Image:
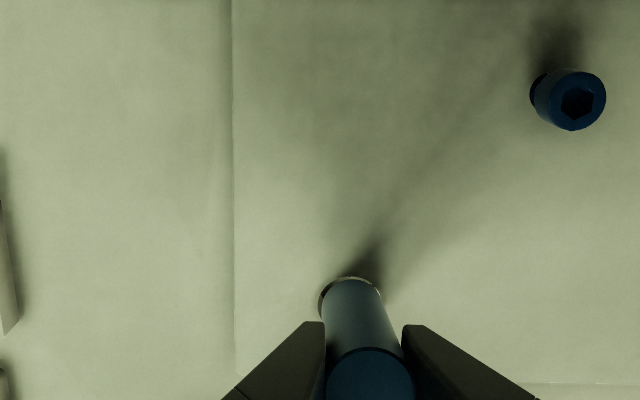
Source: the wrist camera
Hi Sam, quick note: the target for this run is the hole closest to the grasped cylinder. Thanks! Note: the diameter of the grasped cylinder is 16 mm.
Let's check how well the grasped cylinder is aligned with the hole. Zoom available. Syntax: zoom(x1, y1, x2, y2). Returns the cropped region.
zoom(230, 200, 430, 400)
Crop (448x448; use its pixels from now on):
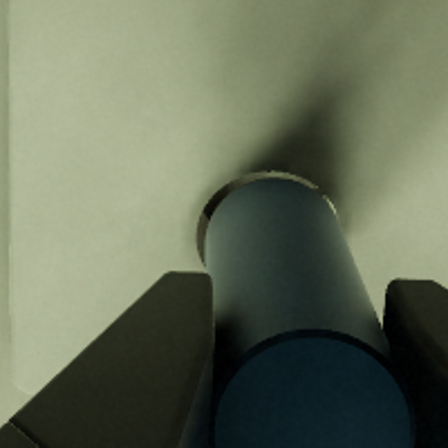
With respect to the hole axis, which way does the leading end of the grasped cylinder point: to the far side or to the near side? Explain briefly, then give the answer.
If it were straight, the grasped cylinder would be seen about 31° from end-on
It's seen about 17° from end-on
Its back end leans 31 - 17 = 14° to the near side, so its leading end points to the far side
Answer: far side
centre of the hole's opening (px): (268, 236)
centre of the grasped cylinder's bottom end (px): (273, 243)
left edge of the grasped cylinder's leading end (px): (205, 253)
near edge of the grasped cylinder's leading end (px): (263, 177)
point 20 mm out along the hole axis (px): (282, 333)
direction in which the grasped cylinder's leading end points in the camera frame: [0.00, -0.09, 1.00]
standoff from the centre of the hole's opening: 5.1 mm
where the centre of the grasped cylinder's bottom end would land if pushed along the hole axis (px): (270, 221)
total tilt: 14 deg
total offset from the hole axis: 2.0 mm
